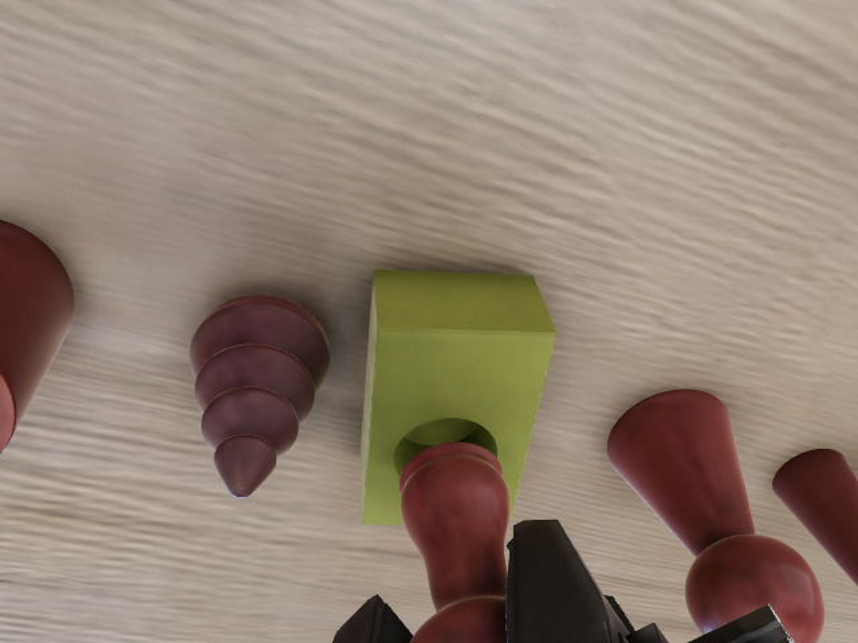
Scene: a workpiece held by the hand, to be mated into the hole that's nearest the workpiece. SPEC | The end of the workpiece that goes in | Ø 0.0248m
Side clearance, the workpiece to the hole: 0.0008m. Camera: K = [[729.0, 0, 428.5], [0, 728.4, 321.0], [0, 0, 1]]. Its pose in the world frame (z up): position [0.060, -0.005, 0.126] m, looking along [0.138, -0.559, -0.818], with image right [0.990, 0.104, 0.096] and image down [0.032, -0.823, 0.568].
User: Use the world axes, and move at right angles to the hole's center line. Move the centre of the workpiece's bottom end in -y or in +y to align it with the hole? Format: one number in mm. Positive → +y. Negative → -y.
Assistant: -4.6
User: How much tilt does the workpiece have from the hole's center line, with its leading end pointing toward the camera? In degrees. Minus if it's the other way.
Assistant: -1.4
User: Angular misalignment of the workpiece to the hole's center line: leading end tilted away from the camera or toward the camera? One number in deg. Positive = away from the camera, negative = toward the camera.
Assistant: 1.4
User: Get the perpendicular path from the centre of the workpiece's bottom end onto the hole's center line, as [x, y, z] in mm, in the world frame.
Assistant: [0.7, -4.6, 0.0]
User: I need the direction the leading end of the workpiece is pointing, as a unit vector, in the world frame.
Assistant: [0.00, -0.03, -1.00]
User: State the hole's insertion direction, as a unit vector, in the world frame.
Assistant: [0.00, 0.00, -1.00]
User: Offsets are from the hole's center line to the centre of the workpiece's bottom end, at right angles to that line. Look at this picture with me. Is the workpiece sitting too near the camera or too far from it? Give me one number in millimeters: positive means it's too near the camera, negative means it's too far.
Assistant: +4.6 mm
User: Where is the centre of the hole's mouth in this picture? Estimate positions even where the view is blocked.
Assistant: (445, 457)
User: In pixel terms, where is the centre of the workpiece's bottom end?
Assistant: (450, 478)
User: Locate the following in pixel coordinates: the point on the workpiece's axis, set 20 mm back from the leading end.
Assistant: (462, 546)
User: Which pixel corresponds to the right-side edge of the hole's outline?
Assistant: (497, 448)
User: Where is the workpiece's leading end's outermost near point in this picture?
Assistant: (444, 440)
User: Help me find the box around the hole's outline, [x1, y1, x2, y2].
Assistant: [393, 418, 497, 493]
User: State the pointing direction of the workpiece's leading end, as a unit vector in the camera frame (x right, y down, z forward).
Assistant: [-0.10, -0.55, 0.83]
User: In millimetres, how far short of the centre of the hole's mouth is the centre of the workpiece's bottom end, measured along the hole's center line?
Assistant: 11.5 mm
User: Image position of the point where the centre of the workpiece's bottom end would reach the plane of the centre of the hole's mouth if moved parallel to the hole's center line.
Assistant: (444, 443)
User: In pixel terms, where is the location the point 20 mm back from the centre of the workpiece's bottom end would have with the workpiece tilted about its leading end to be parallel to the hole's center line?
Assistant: (461, 548)
